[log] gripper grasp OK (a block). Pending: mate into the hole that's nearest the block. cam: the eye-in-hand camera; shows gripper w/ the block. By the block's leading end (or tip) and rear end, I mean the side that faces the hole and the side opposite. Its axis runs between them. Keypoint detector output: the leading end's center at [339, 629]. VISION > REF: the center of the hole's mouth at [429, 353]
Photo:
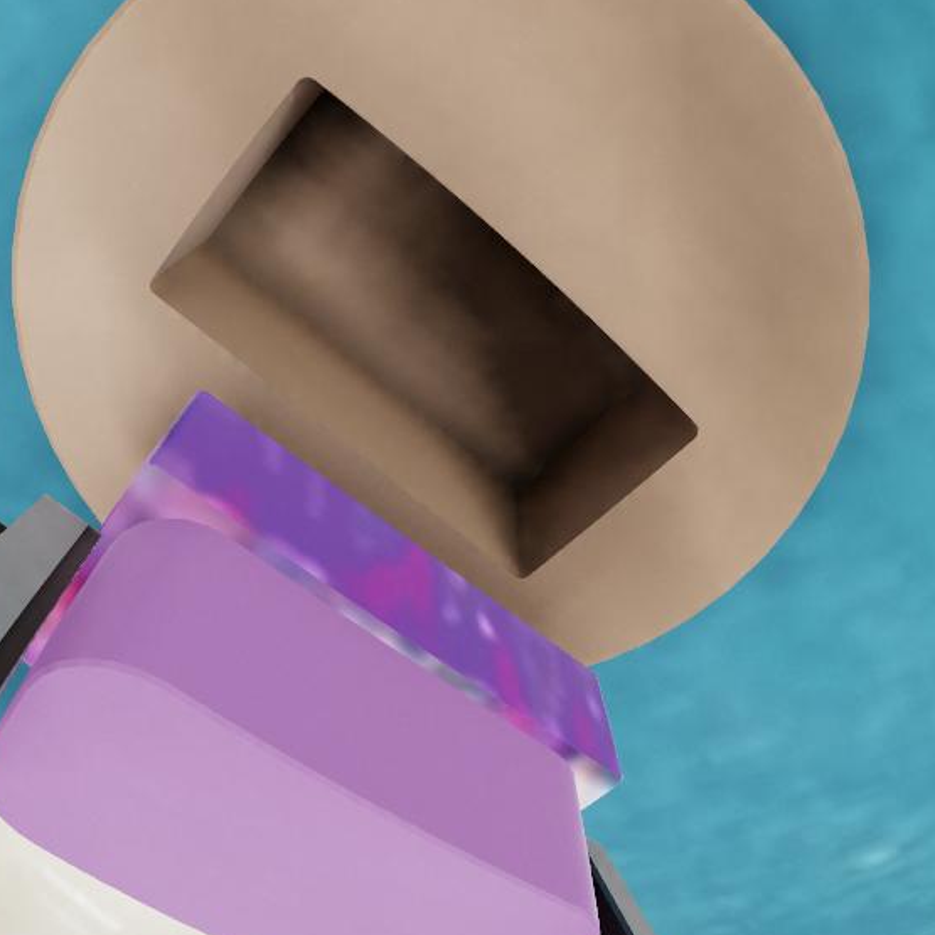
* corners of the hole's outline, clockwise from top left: [305, 72], [702, 431], [521, 581], [145, 287]
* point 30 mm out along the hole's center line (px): [407, 482]
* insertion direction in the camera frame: [0.11, -0.53, 0.84]
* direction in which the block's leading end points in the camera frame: [0.05, -0.47, 0.88]
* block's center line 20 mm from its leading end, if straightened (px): [311, 751]
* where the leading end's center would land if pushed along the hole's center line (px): [355, 564]

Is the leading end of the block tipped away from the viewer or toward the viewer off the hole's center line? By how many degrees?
5° away

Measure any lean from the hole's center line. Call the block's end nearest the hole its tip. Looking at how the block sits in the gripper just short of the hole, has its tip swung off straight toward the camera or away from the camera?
Its tip has swung 5° away from the camera.

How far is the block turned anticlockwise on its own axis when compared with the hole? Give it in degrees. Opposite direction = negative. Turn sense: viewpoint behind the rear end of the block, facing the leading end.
1

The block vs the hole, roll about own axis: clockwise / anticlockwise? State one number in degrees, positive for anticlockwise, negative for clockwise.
1

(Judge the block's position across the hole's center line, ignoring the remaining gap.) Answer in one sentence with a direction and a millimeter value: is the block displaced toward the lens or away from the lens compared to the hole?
It is displaced 32.4 mm away from the lens.

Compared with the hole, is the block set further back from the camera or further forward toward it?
Further back

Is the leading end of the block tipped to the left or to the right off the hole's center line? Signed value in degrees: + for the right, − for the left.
-3

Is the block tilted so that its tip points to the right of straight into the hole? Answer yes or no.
no
